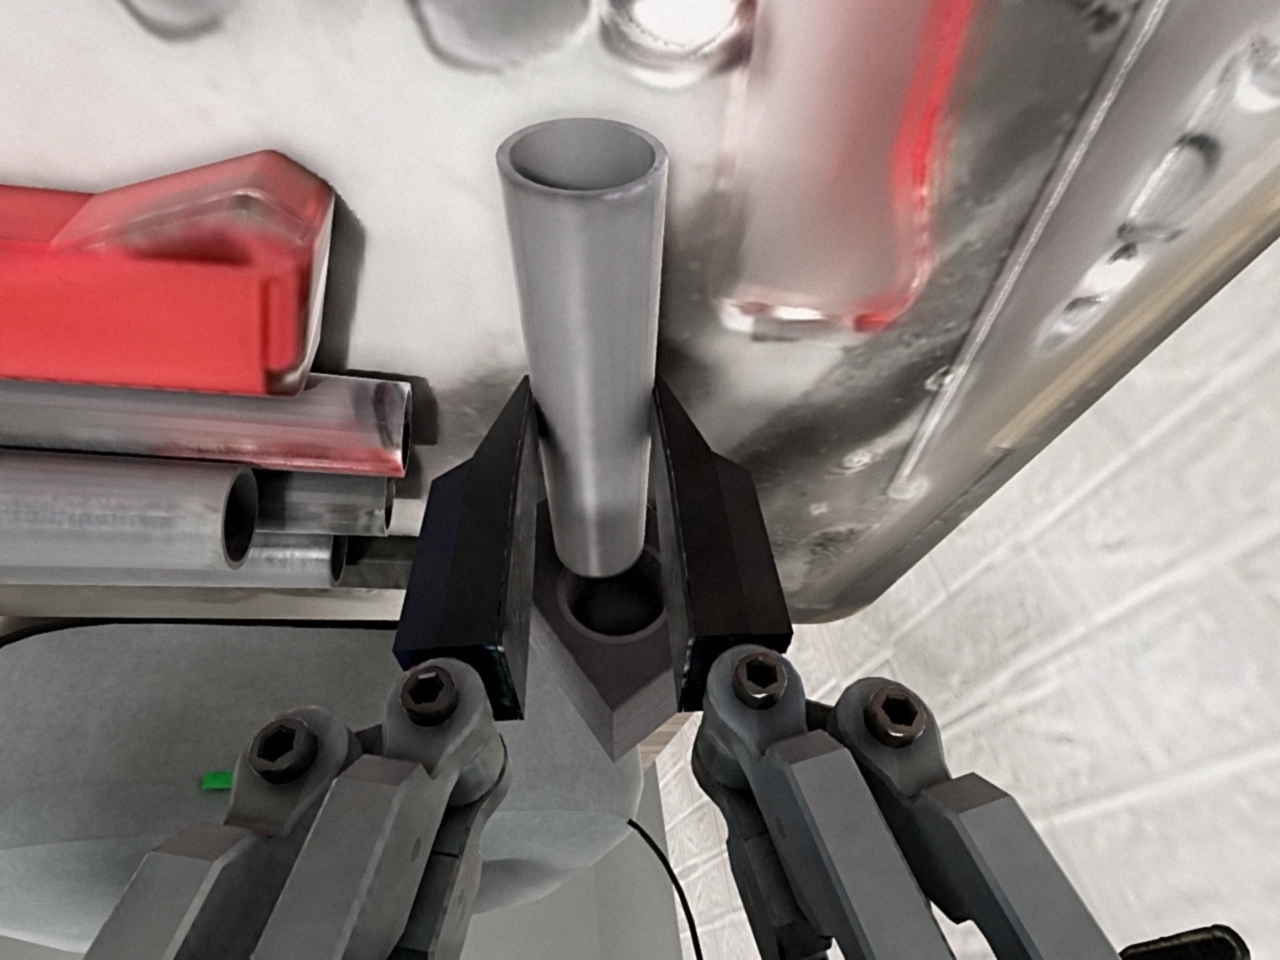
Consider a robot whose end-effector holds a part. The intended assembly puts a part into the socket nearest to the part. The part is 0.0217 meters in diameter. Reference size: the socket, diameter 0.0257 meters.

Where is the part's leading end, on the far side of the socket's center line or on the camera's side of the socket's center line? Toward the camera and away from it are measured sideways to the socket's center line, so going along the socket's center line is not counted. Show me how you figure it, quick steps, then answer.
Leading end at (599,539), socket at (616,586)
Gap along the axis ≈ 7.8 mm
Pushed straight in, it lands at (600,556)
Its miss has a component of 30.9 px away from the camera
Scale that way ≈ 3.48 px/mm
Offset = 30.9 / 3.48 = 8.9 mm
Answer: Far side
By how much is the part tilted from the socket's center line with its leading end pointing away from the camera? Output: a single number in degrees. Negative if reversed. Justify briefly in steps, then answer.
Leading end at (599,539)
50 mm back along its center line: (592,390)
If it were straight, that would be at (593,386)
The difference has a component of 4.2 px towards the camera
At about 3.77 px/mm, that's 4.2 / 3.77 = 1.1 mm
Its tail end leans asin(1.1 / 50) = 1° that way, so its leading end points away from the camera
Answer: 1
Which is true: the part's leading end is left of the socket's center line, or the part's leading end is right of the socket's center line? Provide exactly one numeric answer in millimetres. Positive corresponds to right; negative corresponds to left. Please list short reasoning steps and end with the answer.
Leading end at (599,539), socket at (616,586)
Gap along the axis ≈ 7.8 mm
Pushed straight in, it lands at (600,556)
Its miss has a component of 16.0 px left
Scale that way ≈ 4.01 px/mm
Offset = 16.0 / 4.01 = 4.0 mm
Answer: -4.0
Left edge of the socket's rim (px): (564,588)
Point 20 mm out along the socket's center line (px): (616,541)
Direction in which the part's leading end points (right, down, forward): [-0.03, 0.61, 0.79]
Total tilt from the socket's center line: 1 degree
